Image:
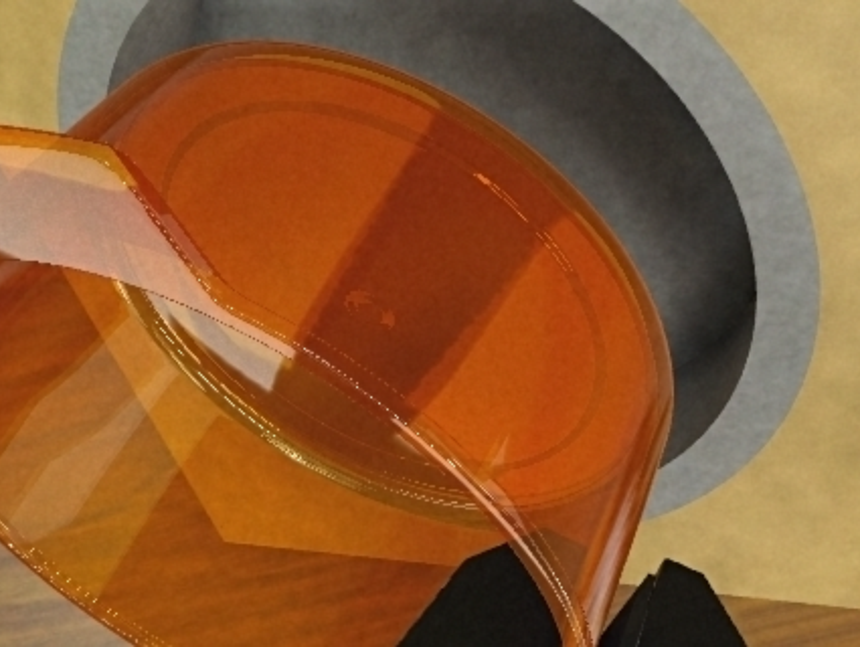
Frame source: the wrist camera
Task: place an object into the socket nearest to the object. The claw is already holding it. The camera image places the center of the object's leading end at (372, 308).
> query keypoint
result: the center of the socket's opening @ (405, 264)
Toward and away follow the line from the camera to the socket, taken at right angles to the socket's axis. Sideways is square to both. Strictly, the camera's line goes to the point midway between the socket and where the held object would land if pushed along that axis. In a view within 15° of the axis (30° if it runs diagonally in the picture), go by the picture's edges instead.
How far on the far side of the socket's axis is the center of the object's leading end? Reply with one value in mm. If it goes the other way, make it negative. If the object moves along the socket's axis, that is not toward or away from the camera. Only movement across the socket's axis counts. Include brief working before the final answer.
Leading end at (372, 308), socket at (405, 264)
Gap along the axis ≈ 4.2 mm
Pushed straight in, it lands at (385, 288)
Its miss has a component of 31.6 px away from the camera
Scale that way ≈ 5.44 px/mm
Offset = 31.6 / 5.44 = 5.8 mm
Answer: 5.8
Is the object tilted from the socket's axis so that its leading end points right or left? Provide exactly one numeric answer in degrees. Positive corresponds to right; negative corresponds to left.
0
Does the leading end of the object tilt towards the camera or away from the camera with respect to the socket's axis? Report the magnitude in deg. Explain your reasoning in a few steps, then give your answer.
If it were straight, the object would be seen about 47° from end-on
It's seen about 53° from end-on
Its rear end leans 53 - 47 = 6° away from the camera, so its leading end points towards the camera
Answer: 6 degrees towards
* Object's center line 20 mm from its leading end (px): (296, 422)
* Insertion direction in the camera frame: [0.35, -0.63, 0.70]
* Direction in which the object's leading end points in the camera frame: [0.39, -0.68, 0.62]
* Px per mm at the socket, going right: 7.9
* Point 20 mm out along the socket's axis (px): (338, 366)
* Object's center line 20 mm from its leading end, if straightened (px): (302, 415)
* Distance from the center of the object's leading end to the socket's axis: 5.8 mm
